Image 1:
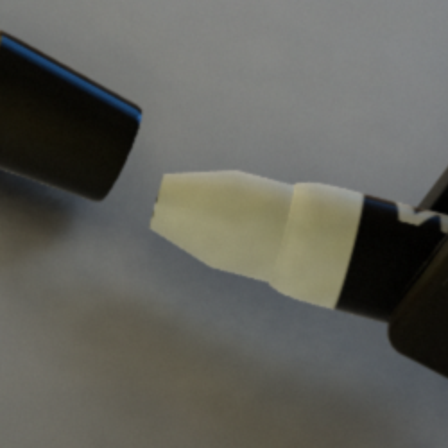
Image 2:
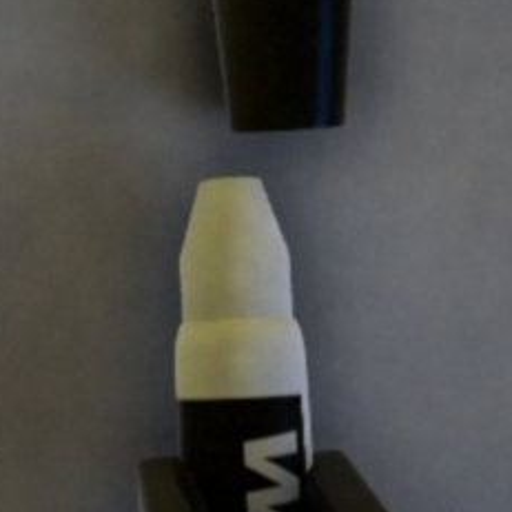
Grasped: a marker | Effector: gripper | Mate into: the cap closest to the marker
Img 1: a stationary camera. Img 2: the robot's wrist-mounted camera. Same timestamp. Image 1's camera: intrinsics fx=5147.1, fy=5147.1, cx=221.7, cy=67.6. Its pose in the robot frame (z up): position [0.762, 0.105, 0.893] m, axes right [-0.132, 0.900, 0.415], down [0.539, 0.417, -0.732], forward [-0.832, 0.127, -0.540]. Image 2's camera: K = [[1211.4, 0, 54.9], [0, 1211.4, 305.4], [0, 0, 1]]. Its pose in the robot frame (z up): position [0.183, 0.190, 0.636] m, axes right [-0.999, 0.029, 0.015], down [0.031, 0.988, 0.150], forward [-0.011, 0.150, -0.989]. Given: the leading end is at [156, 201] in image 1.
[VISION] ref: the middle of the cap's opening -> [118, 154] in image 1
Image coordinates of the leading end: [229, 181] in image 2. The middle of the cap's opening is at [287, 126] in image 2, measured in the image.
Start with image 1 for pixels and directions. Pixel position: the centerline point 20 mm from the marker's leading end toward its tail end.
[290, 236]
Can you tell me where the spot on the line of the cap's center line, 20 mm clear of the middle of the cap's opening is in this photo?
[241, 210]
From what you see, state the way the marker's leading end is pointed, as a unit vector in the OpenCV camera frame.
[-0.97, -0.26, -0.03]
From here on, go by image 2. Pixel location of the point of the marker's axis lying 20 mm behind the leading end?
[237, 331]
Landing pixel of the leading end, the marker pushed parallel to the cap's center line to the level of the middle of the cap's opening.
[227, 130]
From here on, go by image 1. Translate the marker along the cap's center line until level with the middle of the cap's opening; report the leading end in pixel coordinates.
[113, 181]
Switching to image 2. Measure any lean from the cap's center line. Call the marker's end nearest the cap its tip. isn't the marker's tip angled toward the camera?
no
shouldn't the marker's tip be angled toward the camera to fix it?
yes
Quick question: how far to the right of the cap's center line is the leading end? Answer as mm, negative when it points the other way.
-7.8
